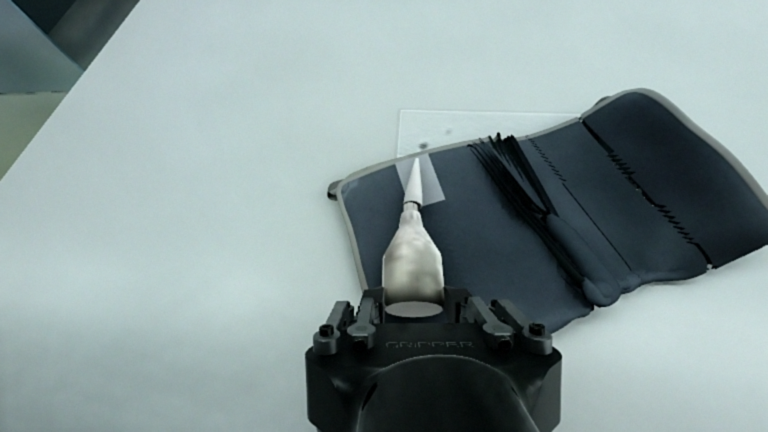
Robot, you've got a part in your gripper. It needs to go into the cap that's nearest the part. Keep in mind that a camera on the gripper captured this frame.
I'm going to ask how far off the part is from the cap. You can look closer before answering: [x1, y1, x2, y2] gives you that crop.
[360, 170, 460, 270]
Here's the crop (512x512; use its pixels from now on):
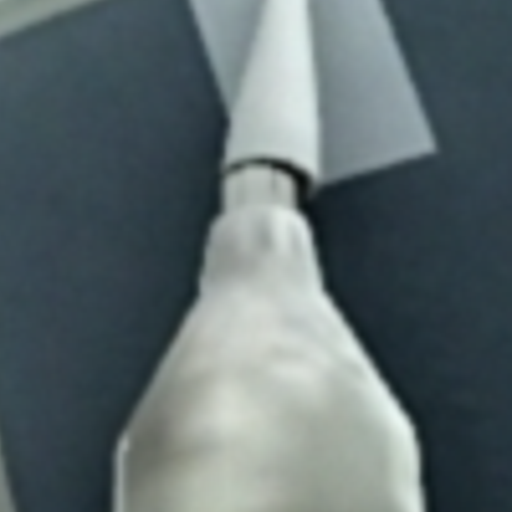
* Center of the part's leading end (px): [258, 185]
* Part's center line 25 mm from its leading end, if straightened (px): [244, 322]
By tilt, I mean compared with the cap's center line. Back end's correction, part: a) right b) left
b
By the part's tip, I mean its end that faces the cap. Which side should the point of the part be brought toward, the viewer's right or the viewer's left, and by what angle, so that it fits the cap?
The viewer's right, 6°
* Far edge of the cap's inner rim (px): [267, 205]
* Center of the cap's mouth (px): [269, 183]
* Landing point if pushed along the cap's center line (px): [258, 178]
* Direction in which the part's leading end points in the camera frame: [0.02, -0.85, 0.53]
